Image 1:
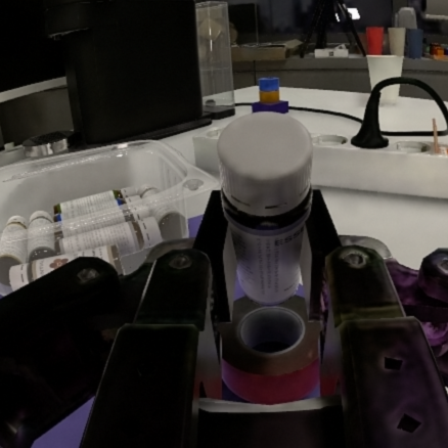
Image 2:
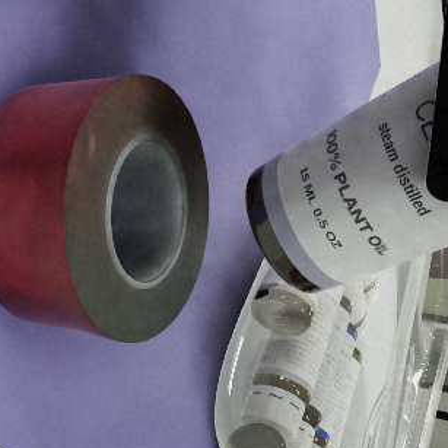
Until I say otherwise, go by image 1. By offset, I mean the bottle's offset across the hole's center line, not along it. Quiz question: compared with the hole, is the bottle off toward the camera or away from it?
Away from it
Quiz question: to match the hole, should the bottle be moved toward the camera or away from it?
Toward it
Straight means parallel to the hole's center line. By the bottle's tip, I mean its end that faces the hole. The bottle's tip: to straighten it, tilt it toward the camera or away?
Toward, by 28°.
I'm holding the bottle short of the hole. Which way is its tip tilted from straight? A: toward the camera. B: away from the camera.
B
